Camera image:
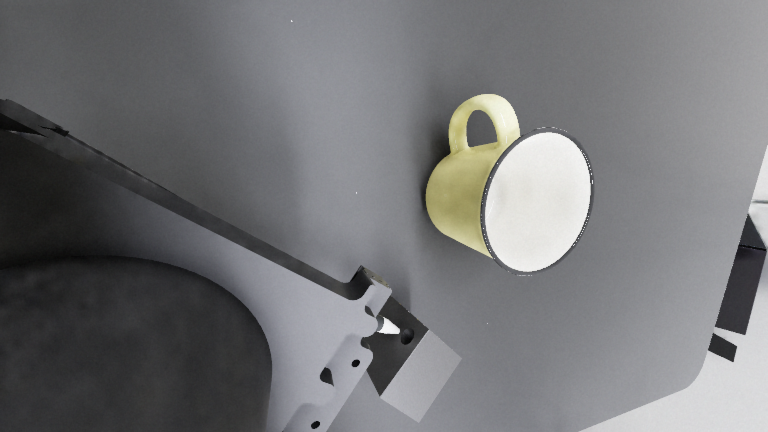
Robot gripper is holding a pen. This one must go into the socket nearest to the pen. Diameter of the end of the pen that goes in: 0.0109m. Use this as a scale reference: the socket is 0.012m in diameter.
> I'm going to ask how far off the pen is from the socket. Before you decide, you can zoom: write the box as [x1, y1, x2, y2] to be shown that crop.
[350, 270, 450, 370]
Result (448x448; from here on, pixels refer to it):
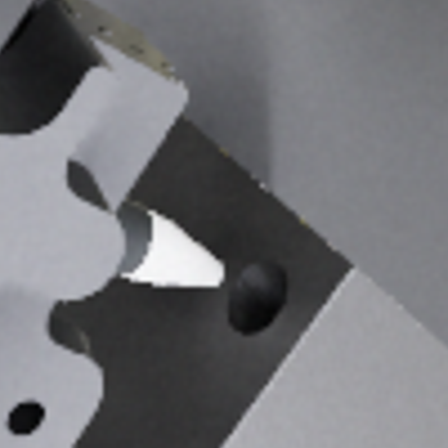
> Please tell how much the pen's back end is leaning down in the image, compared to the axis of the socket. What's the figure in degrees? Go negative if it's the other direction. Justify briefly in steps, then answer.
Leading end at [215, 274]
10 mm back along its center line: [170, 256]
If it were straight, that would be at [176, 242]
The difference has a component of 14.5 px down in the image
At about 6.61 px/mm, that's 14.5 / 6.61 = 2.2 mm
Its back end leans asin(2.2 / 10) = 13° that way, so its leading end points up in the image
So: 13
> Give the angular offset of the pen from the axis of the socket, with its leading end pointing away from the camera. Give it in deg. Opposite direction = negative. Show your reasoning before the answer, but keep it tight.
If it were straight, the pen would be seen about 51° from end-on
It's seen about 49° from end-on
Its back end leans 51 - 49 = 2° toward the camera, so its leading end points away from the camera
So: 2
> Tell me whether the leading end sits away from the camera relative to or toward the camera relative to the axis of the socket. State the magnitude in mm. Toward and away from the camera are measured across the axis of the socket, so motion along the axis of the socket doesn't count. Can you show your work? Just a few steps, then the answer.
Leading end at [215, 274], socket at [257, 296]
Gap along the axis ≈ 1.4 mm
Pushed straight in, it lands at [221, 278]
Its miss has a component of 40.1 px away from the camera
Scale that way ≈ 4.27 px/mm
Offset = 40.1 / 4.27 = 9.4 mm
So: Away, 9.4 mm
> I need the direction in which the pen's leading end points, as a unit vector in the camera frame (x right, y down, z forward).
[0.75, 0.50, 0.44]
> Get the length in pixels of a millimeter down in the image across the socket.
6.7
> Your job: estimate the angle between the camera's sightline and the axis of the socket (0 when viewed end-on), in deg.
49°
